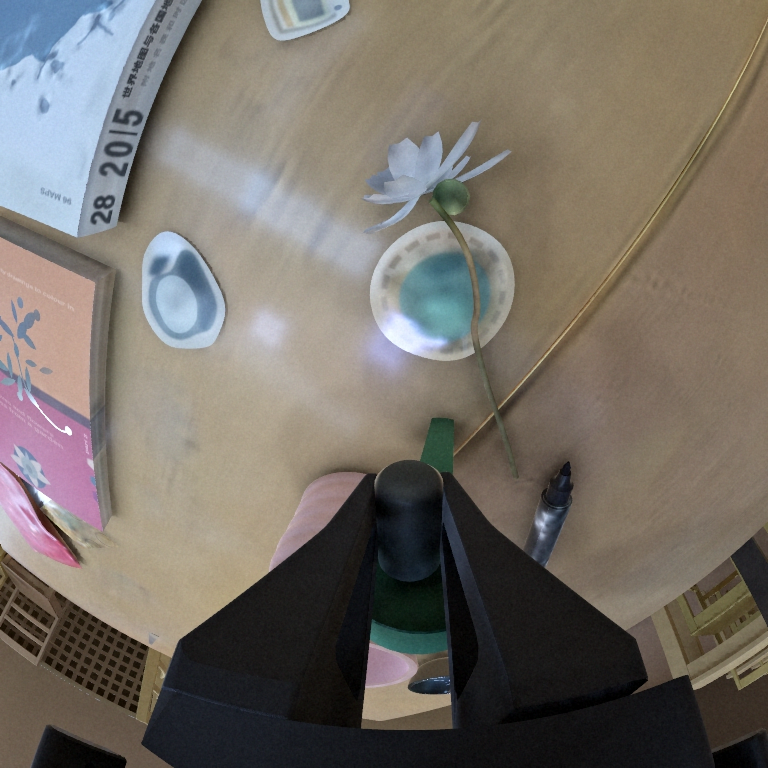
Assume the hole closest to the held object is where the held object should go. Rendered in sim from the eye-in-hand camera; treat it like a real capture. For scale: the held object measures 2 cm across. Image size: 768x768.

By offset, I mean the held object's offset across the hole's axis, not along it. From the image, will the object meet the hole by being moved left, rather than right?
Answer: No
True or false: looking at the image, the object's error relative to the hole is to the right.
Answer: False
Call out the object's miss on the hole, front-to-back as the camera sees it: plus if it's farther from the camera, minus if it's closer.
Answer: -4 mm
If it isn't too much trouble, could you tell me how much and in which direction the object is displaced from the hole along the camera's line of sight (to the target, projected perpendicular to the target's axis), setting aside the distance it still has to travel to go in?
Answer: 4 mm toward the camera
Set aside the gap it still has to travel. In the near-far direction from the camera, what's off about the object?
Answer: It's too near the camera.
